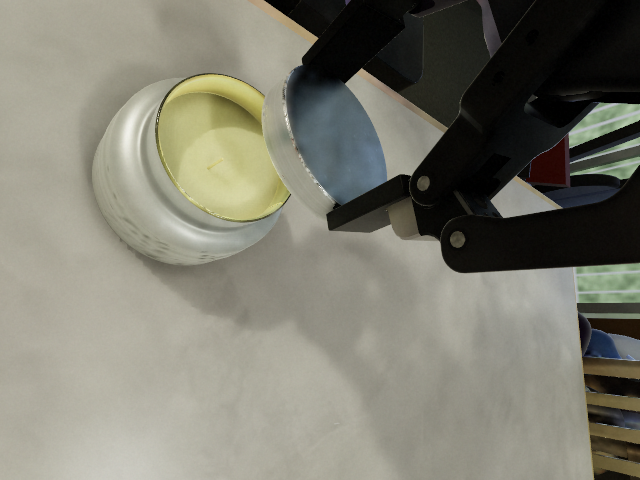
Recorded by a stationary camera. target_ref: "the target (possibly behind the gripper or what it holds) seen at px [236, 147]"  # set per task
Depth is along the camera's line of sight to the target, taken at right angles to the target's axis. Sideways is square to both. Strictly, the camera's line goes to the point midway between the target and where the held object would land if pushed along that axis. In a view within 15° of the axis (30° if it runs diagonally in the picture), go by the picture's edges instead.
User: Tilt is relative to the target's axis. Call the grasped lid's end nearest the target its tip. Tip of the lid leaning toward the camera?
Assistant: Yes
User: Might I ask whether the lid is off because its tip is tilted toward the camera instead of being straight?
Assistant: Yes
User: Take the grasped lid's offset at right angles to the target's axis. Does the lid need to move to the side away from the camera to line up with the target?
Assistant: No
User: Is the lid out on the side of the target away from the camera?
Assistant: Yes
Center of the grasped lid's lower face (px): [320, 152]
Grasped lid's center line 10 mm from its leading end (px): [338, 141]
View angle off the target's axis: 34°
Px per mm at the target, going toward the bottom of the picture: 2.7
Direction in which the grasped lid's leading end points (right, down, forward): [-0.74, 0.27, 0.62]
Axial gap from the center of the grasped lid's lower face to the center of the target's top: 11.0 mm
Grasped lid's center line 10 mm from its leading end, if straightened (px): [336, 143]
